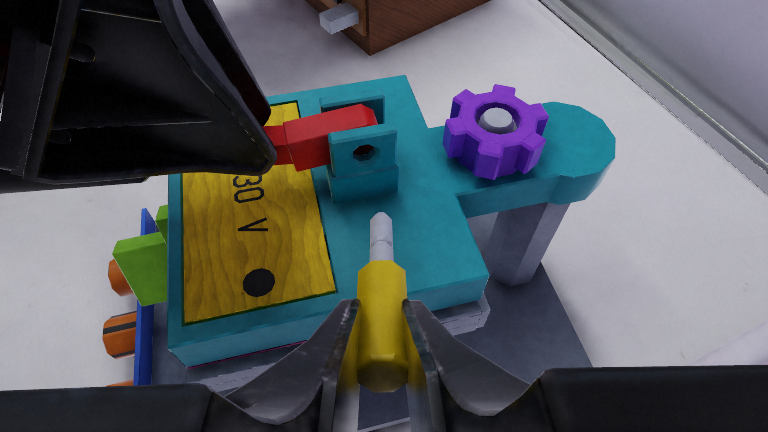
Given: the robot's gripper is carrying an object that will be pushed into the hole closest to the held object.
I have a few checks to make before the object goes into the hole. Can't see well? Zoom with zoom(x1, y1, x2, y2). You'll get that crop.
zoom(270, 110, 490, 330)
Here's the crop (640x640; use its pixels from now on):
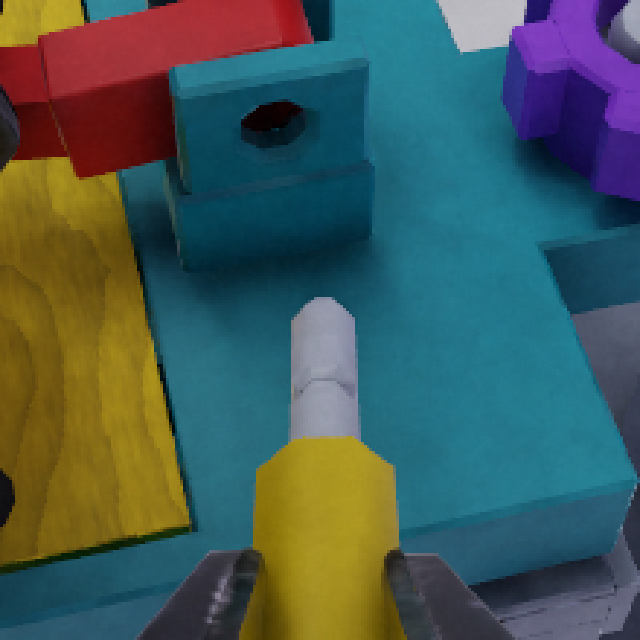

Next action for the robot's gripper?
Swing the object's rear end 8° to the right and 22° further from the camera, pivoting on its leading end. Move the object 1 mm further from the camera. Then slide it straight in.
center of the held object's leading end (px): (323, 312)
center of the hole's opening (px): (276, 131)
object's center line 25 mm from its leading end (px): (324, 434)
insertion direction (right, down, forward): [-0.23, -0.80, 0.56]
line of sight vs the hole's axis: 49°
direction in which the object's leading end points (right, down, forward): [-0.01, -0.56, 0.83]
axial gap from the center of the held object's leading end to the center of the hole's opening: 33 mm
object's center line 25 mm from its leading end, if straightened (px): (369, 477)
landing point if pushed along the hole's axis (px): (272, 128)
